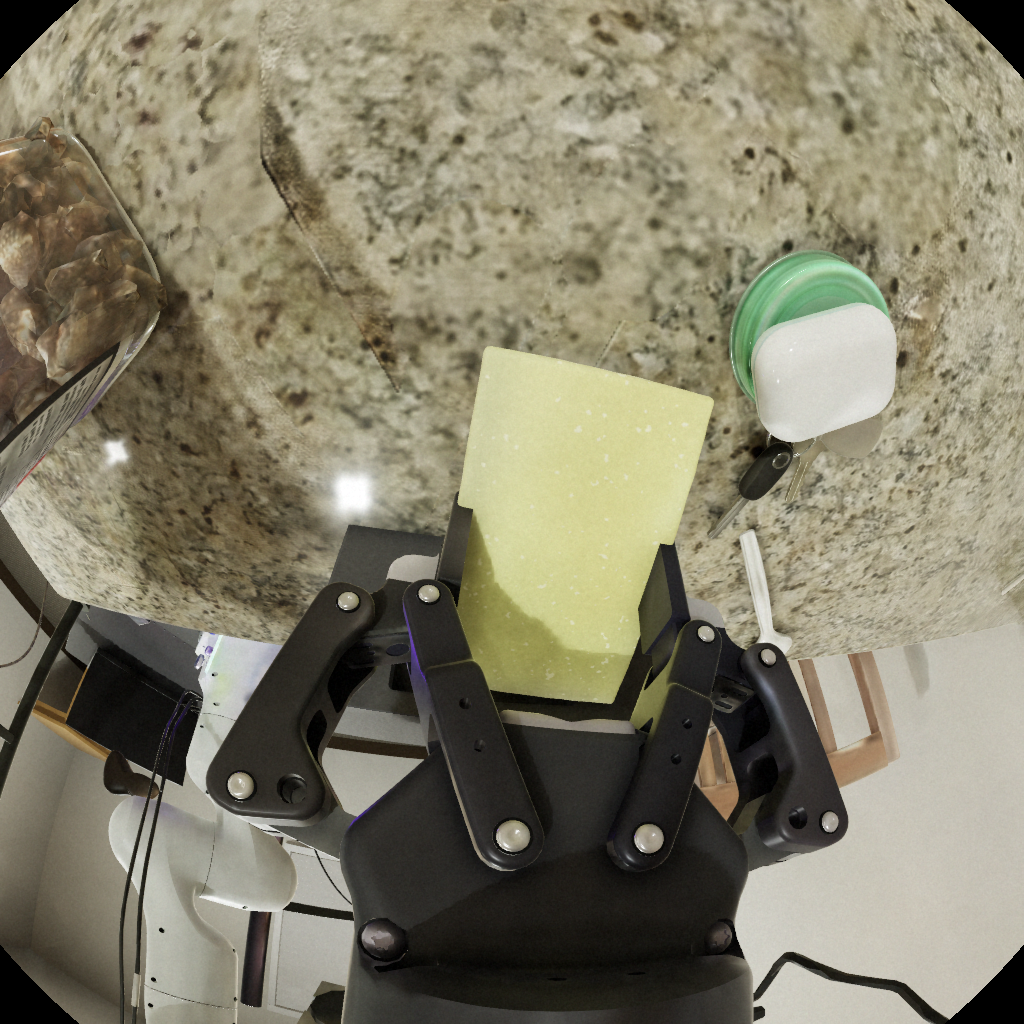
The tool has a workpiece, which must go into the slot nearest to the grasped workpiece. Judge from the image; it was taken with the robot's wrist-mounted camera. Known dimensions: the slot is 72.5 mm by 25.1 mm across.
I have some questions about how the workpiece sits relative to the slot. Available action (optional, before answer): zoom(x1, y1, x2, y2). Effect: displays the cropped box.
zoom(270, 340, 840, 910)
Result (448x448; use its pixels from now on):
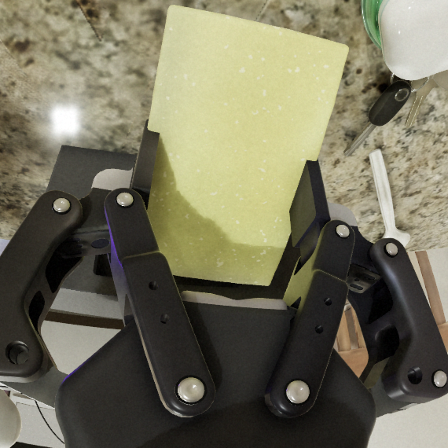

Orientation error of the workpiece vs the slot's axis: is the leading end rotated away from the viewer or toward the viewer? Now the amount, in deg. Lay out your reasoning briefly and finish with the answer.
If it were straight, the workpiece would be seen about 29° from end-on
It's seen about 51° from end-on
Its tail end leans 51 - 29 = 22° away from the viewer, so its leading end points toward the viewer
Answer: toward, 22°

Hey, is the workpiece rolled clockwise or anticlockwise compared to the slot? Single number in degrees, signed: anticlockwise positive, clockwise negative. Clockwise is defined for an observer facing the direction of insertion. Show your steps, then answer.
Across its leading end, its midline runs from (130, 255) to (266, 274)
Matched to the slot, that would run from (129, 258) to (265, 271)
So it's rolled about 4° clockwise
Answer: -4
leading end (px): (199, 266)
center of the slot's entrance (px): (169, 260)
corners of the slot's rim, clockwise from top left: (99, 231), (238, 245), (241, 288), (92, 274)
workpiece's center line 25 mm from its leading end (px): (210, 225)
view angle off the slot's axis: 29°
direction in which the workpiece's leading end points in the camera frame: [-0.19, 0.93, 0.33]
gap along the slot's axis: 4.1 mm
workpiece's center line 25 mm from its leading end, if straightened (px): (210, 240)
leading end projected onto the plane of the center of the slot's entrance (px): (198, 270)
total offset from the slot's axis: 15.1 mm
